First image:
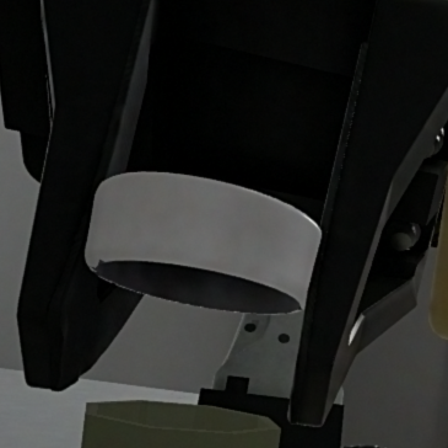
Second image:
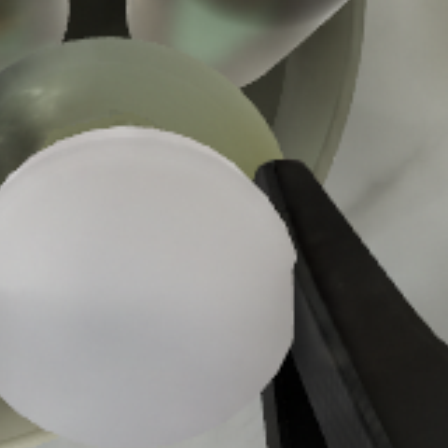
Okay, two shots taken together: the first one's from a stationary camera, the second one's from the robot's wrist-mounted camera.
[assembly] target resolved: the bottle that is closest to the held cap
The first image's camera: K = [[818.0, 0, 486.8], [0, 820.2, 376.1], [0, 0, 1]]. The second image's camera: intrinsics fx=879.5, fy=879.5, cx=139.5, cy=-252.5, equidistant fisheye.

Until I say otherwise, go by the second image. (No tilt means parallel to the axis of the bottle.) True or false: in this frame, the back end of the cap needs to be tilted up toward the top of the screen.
True
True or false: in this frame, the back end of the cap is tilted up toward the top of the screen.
False
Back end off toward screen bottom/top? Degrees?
Toward screen bottom, 11.3°
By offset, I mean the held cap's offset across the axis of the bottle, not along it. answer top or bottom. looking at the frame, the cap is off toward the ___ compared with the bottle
bottom
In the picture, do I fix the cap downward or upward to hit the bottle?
Fix it upward in the picture.
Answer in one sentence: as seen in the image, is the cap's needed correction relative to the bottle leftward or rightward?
Its needed correction is leftward.
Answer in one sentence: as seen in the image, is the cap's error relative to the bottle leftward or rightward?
Its error is rightward.
